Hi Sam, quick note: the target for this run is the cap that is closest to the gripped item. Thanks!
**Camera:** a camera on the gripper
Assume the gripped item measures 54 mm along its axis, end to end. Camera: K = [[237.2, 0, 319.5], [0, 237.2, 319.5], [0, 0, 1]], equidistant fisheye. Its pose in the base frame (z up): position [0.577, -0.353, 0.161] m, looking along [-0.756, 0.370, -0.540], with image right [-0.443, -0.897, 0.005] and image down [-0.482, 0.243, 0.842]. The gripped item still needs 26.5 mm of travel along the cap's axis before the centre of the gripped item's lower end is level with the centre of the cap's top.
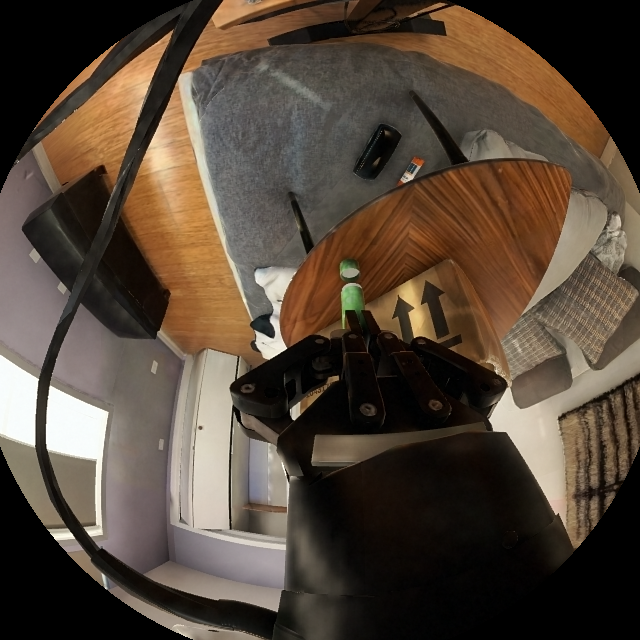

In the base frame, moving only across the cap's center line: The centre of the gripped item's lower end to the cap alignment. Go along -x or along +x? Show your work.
Move right ≈ 0.2 mm, along [-0.28, -0.96, 0.00]
Move to the far side ≈ 7.5 mm, along [-0.96, 0.28, 0.00]
x: 0.2 × -0.28 + 7.5 × -0.96 = -7.3 mm
Answer: -x

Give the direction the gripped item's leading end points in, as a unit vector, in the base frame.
[0.01, -0.01, -1.00]

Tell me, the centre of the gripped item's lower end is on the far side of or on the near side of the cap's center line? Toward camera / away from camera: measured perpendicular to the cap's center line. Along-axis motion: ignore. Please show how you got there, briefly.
Leading end at (351, 288), cap at (350, 271)
Gap along the axis ≈ 26.5 mm
Pushed straight on, it lands at (349, 265)
Its miss has a component of 5.8 px to the near side
Scale that way ≈ 0.77 px/mm
Offset = 5.8 / 0.77 = 7.5 mm
Answer: Near side

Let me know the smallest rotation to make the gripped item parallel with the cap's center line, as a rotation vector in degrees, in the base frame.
[1, 1, 0]

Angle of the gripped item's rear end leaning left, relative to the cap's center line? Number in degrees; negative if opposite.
1
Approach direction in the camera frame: [-0.01, -0.84, 0.54]
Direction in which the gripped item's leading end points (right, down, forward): [0.00, -0.85, 0.53]
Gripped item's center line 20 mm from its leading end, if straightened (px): (354, 308)
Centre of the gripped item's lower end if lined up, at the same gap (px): (352, 294)
